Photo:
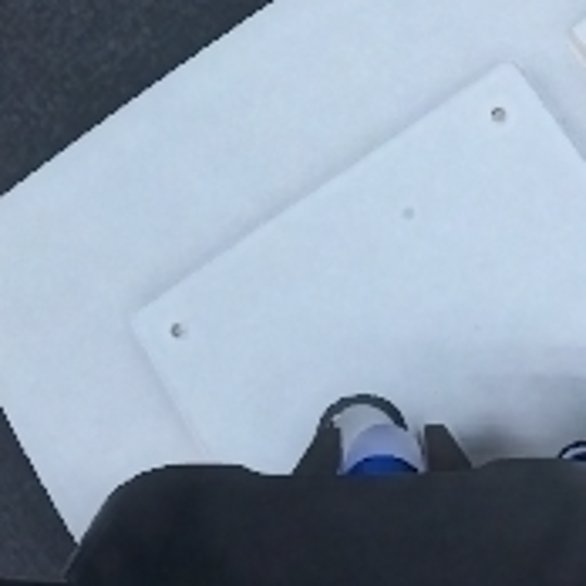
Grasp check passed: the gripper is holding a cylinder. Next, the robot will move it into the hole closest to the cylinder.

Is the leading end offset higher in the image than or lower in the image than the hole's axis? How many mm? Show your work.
Leading end at (384, 459), hole at (361, 442)
Gap along the axis ≈ 4.4 mm
Pushed straight in, it lands at (387, 456)
Its miss has a component of 13.7 px down in the image
Scale that way ≈ 4.37 px/mm
Offset = 13.7 / 4.37 = 3.1 mm
Answer: 3.1 mm lower

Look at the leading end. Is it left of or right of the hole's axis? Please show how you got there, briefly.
Leading end at (384, 459), hole at (361, 442)
Gap along the axis ≈ 4.4 mm
Pushed straight in, it lands at (387, 456)
Its miss has a component of 25.8 px right
Scale that way ≈ 4.42 px/mm
Offset = 25.8 / 4.42 = 5.8 mm
Answer: Right
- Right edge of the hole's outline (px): (400, 443)
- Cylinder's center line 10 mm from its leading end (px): (384, 466)
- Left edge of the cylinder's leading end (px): (347, 459)
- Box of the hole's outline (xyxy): [324, 404, 399, 479]
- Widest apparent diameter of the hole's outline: 76 px
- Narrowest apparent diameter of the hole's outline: 74 px
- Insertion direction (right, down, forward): [0.14, 0.17, 0.98]
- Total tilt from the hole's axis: 8°
